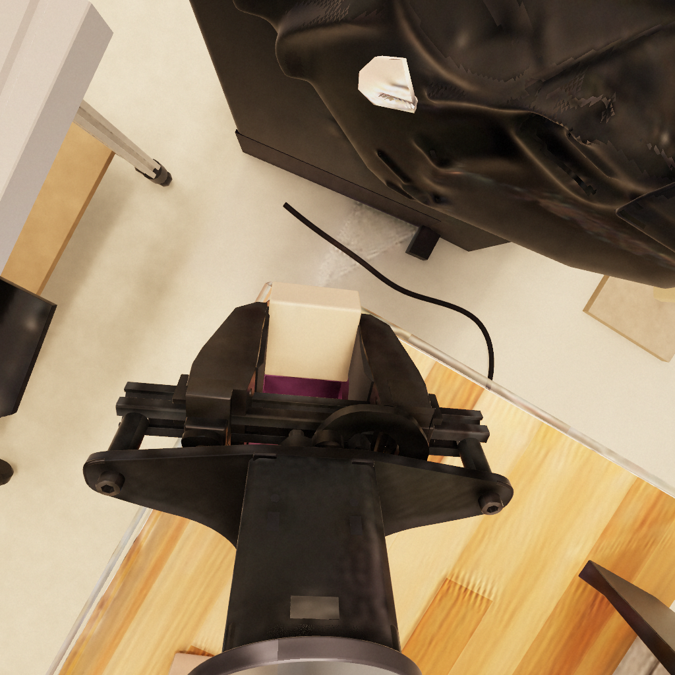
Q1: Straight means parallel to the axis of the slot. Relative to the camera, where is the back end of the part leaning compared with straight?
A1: Away from the camera
